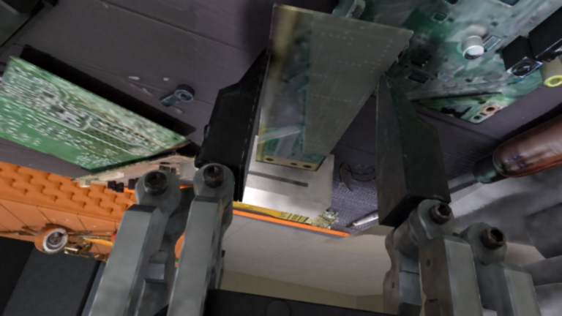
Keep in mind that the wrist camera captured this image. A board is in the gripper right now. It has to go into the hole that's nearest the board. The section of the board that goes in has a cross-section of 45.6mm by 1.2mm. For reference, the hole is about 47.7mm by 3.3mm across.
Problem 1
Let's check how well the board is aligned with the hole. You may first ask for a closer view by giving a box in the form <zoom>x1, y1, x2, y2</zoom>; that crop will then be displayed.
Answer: <zoom>180, 0, 440, 260</zoom>
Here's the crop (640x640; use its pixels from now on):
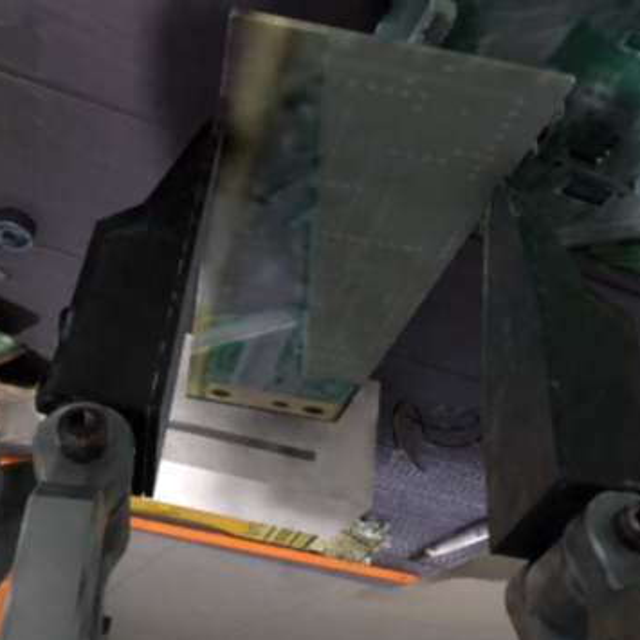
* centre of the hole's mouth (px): (243, 440)
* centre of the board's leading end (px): (261, 409)
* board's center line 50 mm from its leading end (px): (287, 344)
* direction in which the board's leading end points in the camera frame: [-0.11, 0.33, 0.94]
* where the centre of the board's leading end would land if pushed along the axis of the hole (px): (249, 427)
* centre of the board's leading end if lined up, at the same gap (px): (255, 422)
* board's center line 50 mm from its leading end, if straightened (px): (316, 327)
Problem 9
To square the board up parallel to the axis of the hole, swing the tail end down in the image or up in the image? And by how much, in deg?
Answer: up, 6.2°
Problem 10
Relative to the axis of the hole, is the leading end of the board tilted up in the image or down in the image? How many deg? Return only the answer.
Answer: up, 6.2°
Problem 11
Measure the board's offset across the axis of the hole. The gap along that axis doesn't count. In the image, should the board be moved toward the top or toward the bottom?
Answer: Bottom
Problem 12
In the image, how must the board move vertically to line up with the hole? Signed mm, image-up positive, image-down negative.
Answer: -4.6 mm
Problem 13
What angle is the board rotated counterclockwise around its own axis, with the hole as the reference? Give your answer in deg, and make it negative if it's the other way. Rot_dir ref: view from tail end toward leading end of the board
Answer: 1.1
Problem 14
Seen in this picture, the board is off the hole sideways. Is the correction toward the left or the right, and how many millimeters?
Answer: Toward the left, 1.9 mm
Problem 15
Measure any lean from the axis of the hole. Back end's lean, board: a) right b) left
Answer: b
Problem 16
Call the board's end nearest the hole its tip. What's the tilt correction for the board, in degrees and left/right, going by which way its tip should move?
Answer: 8.6° left
